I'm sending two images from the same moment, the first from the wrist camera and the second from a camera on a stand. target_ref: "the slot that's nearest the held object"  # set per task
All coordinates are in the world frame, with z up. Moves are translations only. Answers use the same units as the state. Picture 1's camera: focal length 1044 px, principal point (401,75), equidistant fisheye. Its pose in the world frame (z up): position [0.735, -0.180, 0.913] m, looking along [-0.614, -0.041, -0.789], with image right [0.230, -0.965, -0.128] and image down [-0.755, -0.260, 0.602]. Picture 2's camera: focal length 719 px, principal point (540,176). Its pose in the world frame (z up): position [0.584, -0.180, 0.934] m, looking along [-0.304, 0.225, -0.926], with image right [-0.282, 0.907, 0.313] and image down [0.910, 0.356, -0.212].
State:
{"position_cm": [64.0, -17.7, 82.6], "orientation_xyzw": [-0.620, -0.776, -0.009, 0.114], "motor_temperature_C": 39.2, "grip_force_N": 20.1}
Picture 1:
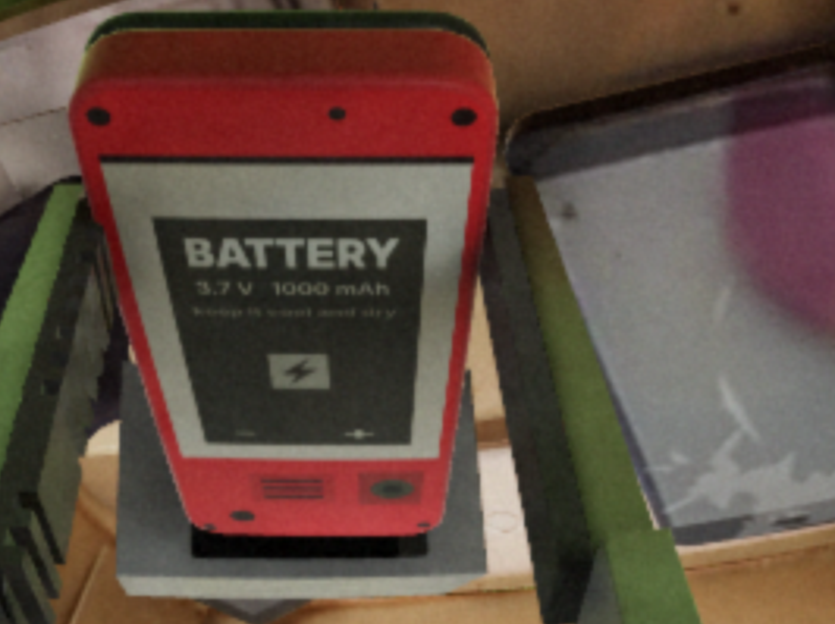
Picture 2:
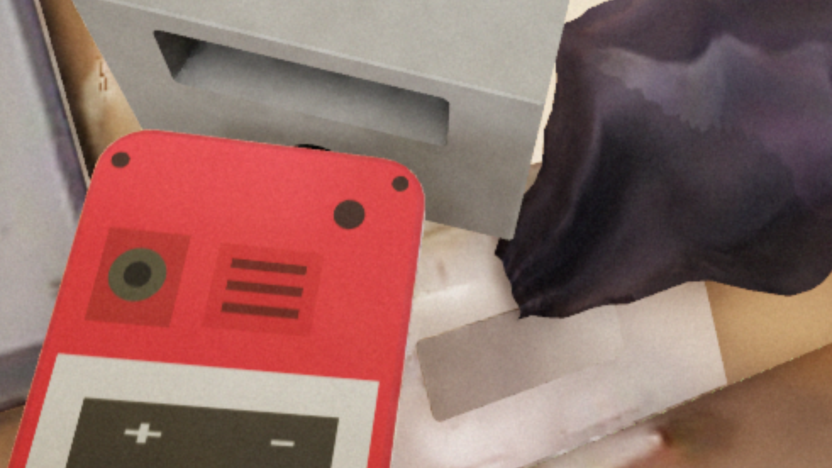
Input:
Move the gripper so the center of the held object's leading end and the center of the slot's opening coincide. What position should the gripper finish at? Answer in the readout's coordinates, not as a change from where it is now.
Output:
[62.8, -17.7, 82.4]

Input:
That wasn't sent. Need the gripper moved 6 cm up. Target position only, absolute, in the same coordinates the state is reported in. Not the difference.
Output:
[64.0, -17.7, 88.6]
